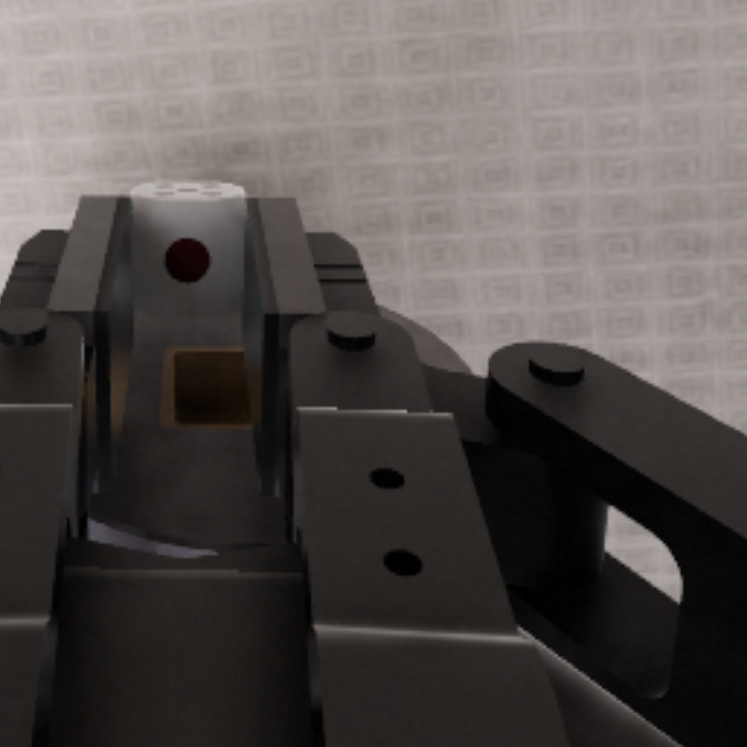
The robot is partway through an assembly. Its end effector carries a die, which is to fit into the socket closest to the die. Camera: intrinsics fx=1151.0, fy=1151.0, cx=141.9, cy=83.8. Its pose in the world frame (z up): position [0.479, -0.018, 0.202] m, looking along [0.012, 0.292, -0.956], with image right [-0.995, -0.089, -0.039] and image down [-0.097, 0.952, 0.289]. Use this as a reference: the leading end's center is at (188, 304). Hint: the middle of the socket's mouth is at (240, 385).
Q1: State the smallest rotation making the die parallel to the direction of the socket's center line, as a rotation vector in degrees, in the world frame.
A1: [-12, -1, 0]
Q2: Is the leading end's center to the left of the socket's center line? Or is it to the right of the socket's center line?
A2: left
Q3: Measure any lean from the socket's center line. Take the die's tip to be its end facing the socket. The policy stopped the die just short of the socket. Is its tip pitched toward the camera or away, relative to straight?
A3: Its tip is pitched toward the camera.
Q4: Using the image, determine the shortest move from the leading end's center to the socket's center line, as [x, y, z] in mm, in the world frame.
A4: [-7.0, -0.8, 8.2]
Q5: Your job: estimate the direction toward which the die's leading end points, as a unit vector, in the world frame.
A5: [-0.10, 0.97, 0.21]
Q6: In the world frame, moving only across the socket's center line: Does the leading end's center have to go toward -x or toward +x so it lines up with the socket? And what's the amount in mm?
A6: -x, 7.0 mm
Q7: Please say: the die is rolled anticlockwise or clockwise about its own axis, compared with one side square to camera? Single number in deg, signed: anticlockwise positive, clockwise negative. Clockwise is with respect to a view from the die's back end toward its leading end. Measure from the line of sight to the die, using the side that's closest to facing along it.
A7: -0.6
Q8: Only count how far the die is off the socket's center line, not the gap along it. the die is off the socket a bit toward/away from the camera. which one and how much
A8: away, 8.1 mm
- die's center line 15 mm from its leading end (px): (187, 200)
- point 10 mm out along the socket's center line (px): (240, 320)
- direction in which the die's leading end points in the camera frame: [0.01, 1.00, 0.08]
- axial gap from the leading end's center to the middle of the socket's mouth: 8.1 mm
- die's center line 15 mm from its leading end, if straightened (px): (186, 206)
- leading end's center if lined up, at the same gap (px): (240, 332)
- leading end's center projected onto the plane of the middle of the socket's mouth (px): (188, 355)
